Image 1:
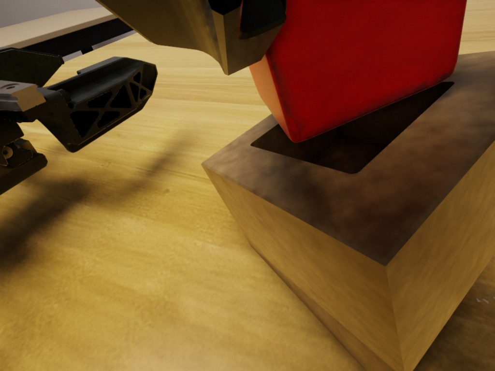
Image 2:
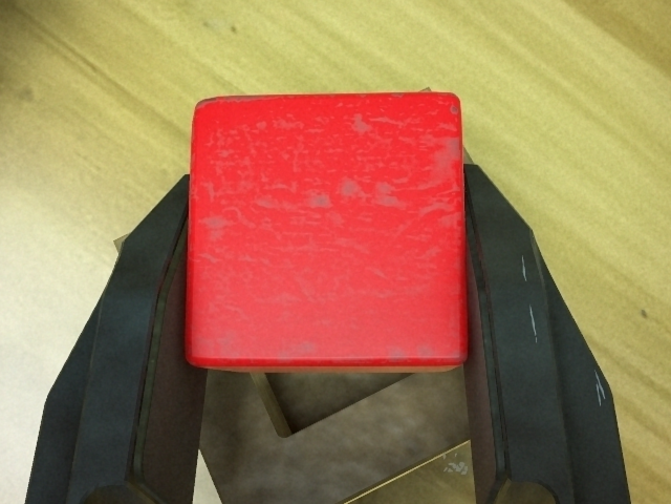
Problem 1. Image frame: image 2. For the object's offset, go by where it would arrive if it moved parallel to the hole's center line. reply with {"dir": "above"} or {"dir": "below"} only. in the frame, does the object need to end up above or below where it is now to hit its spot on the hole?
{"dir": "below"}
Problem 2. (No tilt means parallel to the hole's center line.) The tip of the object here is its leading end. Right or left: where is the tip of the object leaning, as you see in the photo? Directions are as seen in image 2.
left
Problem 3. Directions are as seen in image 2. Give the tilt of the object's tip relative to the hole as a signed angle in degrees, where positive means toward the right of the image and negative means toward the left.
-2°
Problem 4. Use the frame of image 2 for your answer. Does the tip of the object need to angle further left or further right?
Further right
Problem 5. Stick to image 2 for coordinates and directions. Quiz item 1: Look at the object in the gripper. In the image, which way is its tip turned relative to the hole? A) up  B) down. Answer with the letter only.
A
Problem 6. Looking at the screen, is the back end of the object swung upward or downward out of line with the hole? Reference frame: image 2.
downward
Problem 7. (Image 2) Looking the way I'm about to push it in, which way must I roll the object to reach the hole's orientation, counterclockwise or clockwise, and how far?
Counterclockwise, 26°.
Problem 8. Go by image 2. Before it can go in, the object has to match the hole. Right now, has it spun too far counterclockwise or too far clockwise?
clockwise
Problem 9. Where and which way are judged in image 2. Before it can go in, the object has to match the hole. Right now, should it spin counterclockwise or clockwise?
counterclockwise
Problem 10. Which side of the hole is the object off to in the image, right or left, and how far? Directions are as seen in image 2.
Right, 2.7 mm
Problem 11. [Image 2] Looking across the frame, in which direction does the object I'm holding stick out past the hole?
To the right.
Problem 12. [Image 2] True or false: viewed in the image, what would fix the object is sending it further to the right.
False
